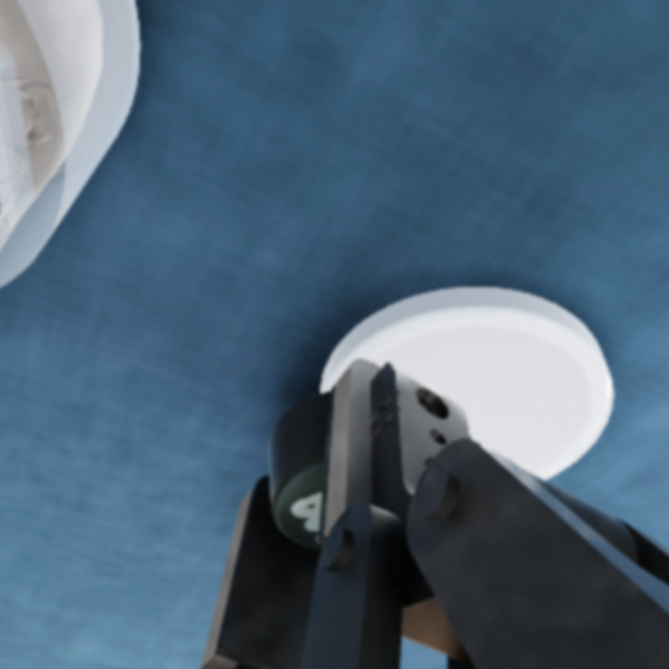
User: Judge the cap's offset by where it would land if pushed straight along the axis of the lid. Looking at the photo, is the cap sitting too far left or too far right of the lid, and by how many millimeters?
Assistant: Too far left, 25.3 mm
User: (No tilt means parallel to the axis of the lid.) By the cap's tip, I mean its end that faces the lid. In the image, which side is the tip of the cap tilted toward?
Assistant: Left
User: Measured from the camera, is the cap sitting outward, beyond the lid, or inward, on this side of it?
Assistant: Inward
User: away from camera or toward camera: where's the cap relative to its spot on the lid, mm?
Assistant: toward camera, 2.5 mm
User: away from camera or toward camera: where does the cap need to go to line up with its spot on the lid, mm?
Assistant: away from camera, 2.5 mm
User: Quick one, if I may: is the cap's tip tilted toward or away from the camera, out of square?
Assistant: Away
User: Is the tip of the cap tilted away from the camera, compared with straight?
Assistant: Yes
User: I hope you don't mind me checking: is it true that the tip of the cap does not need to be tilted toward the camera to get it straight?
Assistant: No
